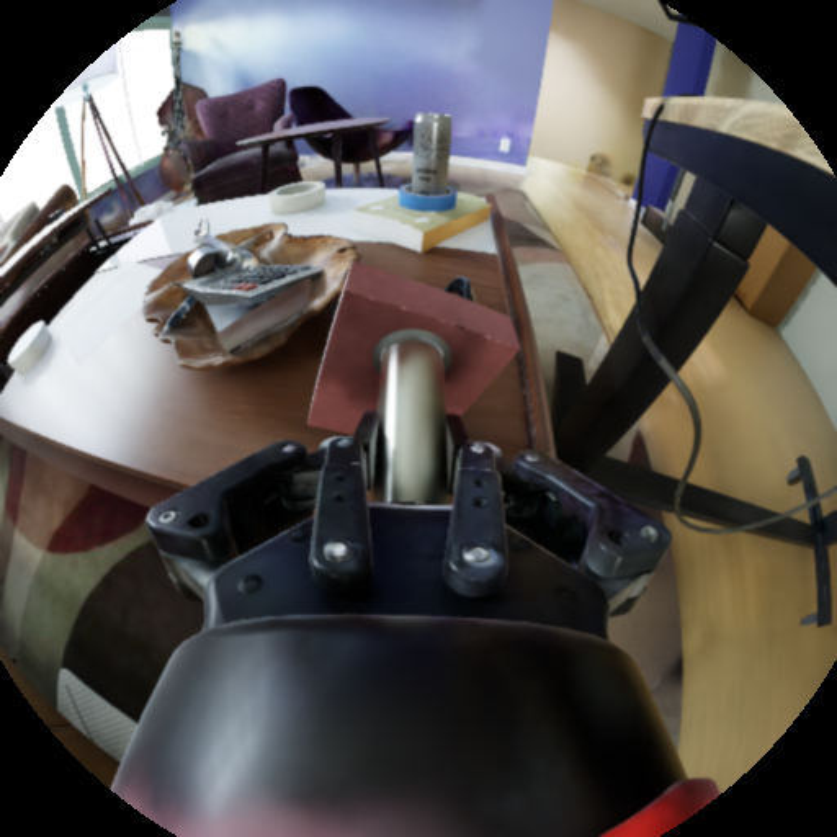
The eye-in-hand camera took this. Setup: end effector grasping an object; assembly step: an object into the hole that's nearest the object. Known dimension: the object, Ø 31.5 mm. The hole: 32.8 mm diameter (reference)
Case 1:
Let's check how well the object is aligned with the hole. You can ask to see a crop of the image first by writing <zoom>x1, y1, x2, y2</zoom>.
<zoom>320, 320, 550, 550</zoom>
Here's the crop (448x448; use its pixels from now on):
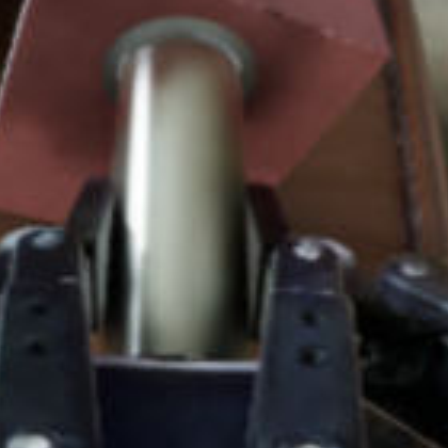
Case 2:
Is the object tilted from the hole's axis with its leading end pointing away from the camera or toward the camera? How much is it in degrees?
toward, 4°
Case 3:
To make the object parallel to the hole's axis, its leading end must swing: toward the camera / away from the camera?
away
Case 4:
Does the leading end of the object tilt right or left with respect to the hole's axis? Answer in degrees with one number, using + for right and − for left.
1
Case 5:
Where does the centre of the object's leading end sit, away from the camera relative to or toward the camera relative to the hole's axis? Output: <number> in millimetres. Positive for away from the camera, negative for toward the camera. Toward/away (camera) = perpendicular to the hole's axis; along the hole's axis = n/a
0
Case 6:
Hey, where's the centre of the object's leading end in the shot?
(180, 80)
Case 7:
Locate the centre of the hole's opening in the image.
(179, 76)
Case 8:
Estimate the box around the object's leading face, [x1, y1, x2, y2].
[120, 39, 240, 117]
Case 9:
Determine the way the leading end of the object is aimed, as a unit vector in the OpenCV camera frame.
[0.00, -0.86, 0.51]
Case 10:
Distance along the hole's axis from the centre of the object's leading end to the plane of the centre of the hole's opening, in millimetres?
2 mm
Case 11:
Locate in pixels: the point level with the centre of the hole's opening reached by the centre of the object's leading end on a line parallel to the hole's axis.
(180, 75)
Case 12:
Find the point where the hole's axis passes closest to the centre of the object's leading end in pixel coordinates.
(179, 81)
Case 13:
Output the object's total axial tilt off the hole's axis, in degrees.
4°
